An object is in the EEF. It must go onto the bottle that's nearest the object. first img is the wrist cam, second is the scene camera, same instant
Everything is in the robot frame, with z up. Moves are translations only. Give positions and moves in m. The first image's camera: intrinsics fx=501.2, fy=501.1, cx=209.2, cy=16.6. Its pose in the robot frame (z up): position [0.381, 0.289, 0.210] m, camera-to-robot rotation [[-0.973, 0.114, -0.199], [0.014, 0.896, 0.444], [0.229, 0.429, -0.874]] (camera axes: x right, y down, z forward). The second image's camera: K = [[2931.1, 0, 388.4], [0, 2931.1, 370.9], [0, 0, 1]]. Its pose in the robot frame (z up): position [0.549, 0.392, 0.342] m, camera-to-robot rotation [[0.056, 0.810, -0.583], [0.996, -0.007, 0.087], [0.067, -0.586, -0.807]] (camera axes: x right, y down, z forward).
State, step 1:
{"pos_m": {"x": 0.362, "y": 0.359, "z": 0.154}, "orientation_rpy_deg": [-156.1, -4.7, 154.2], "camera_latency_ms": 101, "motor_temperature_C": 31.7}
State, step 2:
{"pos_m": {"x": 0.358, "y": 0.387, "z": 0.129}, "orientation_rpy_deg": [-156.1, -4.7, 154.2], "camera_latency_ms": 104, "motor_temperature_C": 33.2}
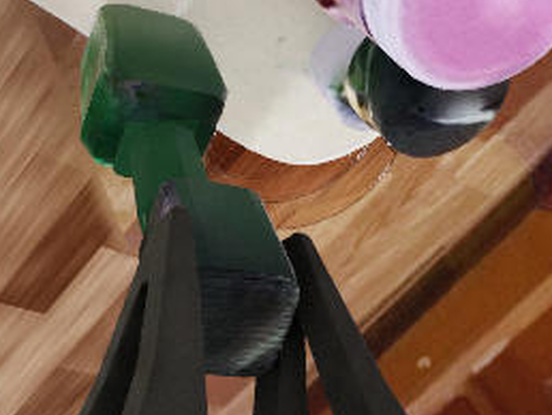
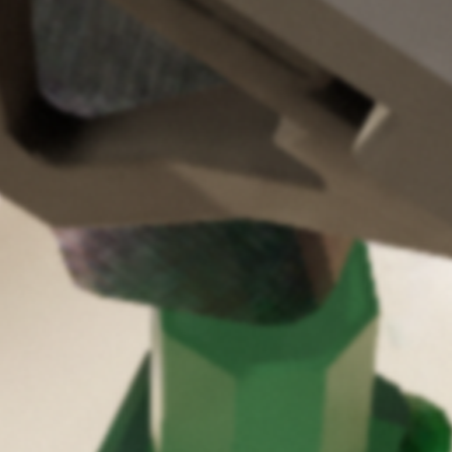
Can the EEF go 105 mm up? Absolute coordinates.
{"x": 0.358, "y": 0.387, "z": 0.234}

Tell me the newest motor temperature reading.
33.2 C
